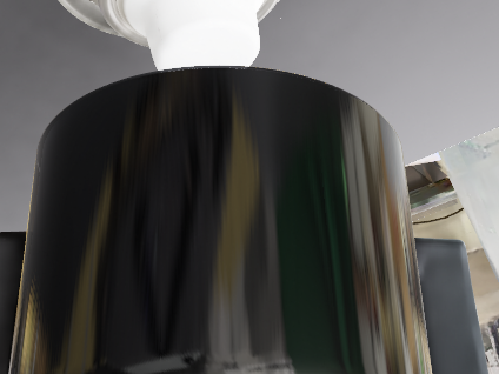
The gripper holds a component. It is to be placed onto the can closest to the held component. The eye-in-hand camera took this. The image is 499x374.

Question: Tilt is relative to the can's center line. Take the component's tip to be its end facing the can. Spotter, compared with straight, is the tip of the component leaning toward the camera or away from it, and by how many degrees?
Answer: Away from the camera, 3°
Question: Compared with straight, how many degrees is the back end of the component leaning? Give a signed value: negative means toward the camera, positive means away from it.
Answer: -3°
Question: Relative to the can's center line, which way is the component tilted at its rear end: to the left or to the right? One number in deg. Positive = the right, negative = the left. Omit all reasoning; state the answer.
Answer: -10
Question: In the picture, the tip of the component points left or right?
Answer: right
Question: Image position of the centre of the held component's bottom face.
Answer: (218, 172)
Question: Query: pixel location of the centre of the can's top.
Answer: (208, 57)
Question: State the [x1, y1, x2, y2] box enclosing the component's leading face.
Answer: [36, 64, 402, 248]
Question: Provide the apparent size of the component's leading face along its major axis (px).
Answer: 366 px
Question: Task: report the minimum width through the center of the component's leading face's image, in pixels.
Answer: 183 px
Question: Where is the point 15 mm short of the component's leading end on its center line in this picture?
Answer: (218, 269)
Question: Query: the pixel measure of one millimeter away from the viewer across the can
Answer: 3.6
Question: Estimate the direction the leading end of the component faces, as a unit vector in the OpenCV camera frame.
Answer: [0.02, -0.82, 0.58]
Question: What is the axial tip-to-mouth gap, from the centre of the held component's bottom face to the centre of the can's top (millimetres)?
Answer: 20.6 mm
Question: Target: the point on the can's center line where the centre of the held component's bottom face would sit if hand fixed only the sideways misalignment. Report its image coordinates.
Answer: (233, 169)
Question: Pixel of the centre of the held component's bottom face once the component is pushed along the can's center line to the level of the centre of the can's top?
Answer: (195, 61)
